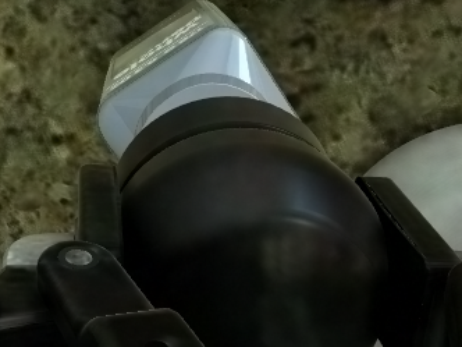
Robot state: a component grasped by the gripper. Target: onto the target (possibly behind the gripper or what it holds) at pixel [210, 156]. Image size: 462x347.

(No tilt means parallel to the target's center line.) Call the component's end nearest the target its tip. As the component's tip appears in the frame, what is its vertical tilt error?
Tip tilted up
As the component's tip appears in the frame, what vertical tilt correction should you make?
Tip tilted down
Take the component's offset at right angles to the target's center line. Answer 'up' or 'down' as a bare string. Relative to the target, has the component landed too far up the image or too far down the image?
up
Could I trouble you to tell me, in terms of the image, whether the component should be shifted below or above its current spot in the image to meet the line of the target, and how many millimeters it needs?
Below, 6.8 mm
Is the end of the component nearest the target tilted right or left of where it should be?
left
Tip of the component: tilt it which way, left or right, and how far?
4° to the right
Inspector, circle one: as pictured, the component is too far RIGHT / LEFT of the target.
Left
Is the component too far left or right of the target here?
left
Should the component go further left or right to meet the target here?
right
